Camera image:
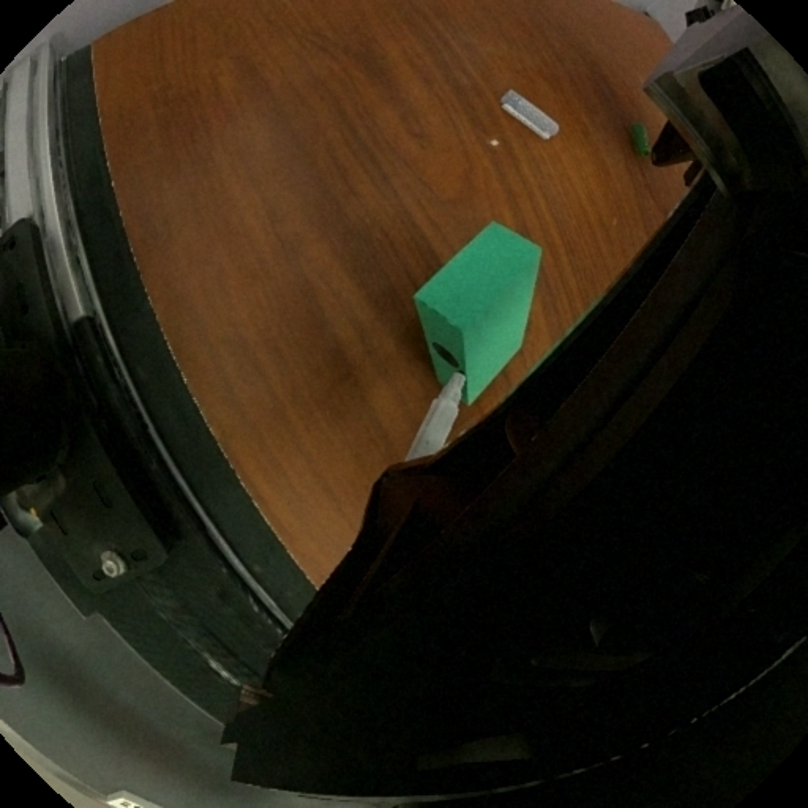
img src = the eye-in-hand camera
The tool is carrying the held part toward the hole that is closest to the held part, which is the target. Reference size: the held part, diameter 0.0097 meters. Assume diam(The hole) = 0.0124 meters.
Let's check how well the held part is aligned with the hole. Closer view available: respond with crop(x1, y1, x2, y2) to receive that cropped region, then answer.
crop(360, 300, 520, 460)
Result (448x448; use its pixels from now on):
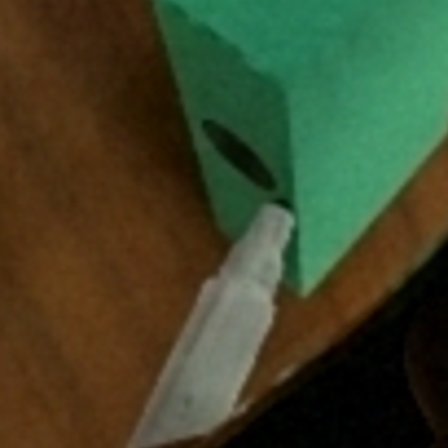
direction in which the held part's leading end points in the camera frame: [0.43, -0.85, 0.29]
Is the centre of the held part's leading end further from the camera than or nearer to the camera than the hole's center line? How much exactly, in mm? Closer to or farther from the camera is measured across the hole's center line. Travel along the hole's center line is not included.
Hard to tell from this view: somewhere between 16.0 mm nearer and 6.0 mm nearer. I'd look again from closer, or from another side.
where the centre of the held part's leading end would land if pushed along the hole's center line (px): (296, 186)
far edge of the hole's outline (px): (231, 163)
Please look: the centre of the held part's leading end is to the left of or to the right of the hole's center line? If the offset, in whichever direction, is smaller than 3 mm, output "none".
right
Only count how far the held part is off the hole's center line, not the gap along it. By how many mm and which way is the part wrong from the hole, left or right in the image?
8.9 mm right
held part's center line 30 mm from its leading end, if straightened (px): (133, 365)
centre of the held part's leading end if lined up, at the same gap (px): (227, 167)
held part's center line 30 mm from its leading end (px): (193, 399)
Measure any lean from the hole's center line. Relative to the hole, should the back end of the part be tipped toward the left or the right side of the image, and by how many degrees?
Toward the left side, 16 degrees
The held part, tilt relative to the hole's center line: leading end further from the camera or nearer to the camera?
further
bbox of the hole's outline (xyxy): [206, 123, 270, 185]
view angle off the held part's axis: 64°
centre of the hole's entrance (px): (238, 155)
